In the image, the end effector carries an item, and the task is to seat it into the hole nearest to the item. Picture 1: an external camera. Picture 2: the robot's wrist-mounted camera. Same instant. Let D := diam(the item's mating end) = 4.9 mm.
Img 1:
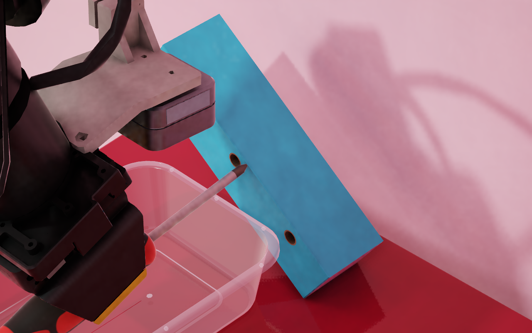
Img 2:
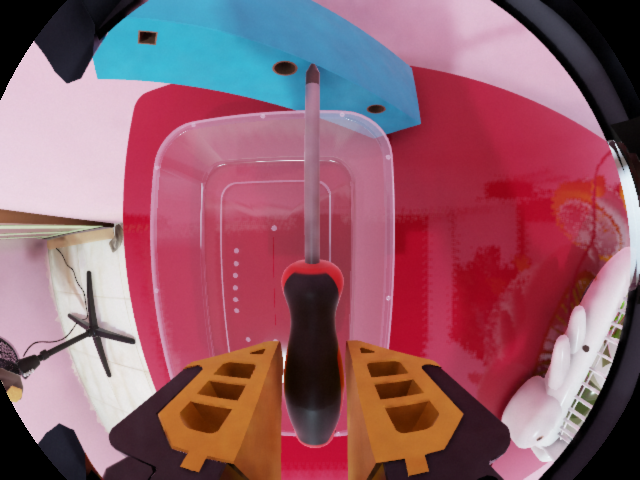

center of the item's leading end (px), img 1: [246, 164]
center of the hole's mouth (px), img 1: [235, 160]
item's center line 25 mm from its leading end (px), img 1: [211, 192]
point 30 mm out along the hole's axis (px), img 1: [191, 187]
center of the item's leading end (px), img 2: [312, 64]
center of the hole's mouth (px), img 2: [284, 68]
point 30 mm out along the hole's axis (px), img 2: [280, 141]
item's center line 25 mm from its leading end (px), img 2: [312, 128]
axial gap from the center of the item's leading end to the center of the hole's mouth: 0.6 mm
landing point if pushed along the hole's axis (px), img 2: [312, 63]
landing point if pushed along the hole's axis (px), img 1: [247, 164]
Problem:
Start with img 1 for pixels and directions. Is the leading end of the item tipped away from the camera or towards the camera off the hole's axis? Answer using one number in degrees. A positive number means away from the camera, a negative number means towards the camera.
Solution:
-5
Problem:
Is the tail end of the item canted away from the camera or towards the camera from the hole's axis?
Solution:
away
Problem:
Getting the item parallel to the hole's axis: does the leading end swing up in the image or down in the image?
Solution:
down
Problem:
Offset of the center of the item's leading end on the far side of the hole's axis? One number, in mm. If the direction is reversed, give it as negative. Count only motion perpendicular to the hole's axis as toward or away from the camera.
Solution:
-9.1
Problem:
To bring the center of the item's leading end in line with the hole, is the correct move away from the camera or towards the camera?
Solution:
away
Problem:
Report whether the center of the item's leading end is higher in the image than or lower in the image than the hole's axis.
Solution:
lower
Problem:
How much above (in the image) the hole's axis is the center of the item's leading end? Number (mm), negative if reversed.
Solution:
-5.0
